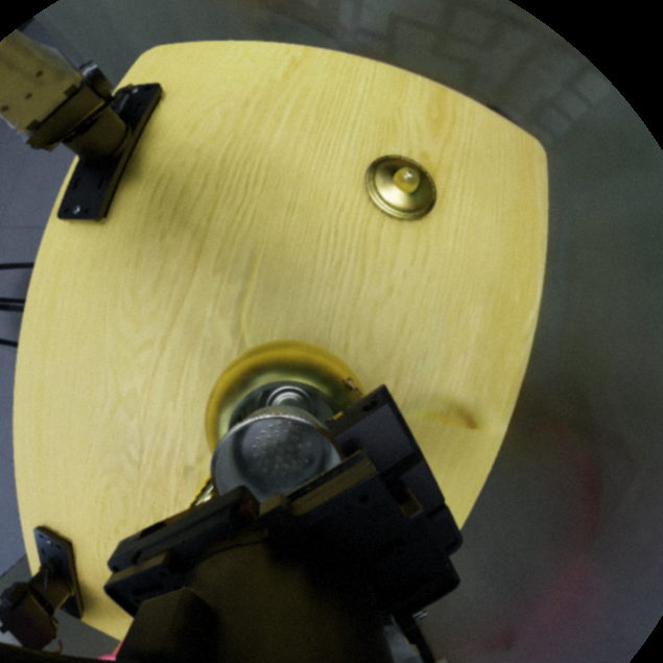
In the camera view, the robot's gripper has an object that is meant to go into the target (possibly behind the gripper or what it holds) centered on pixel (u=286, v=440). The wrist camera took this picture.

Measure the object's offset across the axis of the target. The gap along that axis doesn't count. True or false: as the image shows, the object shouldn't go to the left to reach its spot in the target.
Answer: True
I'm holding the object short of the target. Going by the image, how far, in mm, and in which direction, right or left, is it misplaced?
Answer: 2.8 mm, left
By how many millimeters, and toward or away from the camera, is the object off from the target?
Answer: 7.2 mm away from the camera.
